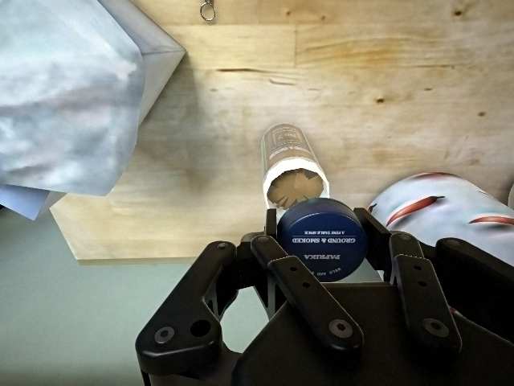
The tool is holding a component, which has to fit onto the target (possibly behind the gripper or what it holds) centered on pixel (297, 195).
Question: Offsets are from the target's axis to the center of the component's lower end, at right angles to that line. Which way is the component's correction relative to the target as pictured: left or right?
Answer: Left
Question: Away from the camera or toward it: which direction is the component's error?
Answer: Away from the camera.
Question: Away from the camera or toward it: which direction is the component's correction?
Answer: Toward the camera.
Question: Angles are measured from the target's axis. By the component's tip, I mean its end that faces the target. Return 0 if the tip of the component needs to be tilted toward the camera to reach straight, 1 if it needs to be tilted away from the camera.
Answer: 0
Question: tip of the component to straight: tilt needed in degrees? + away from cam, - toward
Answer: -7°
